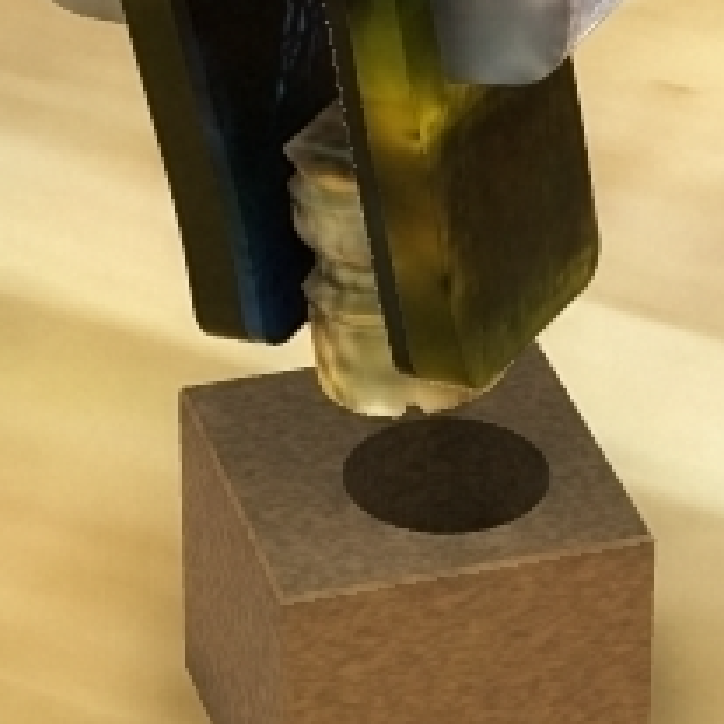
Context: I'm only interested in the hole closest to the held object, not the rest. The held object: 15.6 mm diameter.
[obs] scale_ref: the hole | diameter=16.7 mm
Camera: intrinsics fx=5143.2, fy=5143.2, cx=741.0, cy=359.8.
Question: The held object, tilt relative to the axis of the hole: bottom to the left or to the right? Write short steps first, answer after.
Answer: Bottom at (418, 375)
10 mm back along its center line: (399, 265)
If it were straight, that would be at (419, 267)
The difference has a component of 20.1 px to the left
At about 12.89 px/mm, that's 20.1 / 12.89 = 1.6 mm
Its upper end leans asin(1.6 / 10) = 9° that way, so its bottom points to the right
Final answer: right
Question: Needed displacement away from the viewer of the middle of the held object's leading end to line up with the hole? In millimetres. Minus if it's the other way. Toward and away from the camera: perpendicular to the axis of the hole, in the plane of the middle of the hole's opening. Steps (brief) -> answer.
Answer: Bottom at (418, 375), hole at (446, 474)
Gap along the axis ≈ 12.4 mm
Pushed straight in, it lands at (417, 506)
Its miss has a component of 31.7 px toward the viewer
Scale that way ≈ 7.0 px/mm
Offset = 31.7 / 7.0 = 4.5 mm
Final answer: 4.5
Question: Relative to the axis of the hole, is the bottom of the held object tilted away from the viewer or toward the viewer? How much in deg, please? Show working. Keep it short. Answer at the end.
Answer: If it were straight, the held object would be seen about 57° from end-on
It's seen about 60° from end-on
Its upper end leans 60 - 57 = 3° away from the viewer, so its bottom points toward the viewer
Final answer: toward, 3 degrees
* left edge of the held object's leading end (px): (321, 388)
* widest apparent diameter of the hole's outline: 208 px
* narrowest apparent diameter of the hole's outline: 116 px
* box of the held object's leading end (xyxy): [321, 326, 514, 427]
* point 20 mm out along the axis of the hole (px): (448, 264)
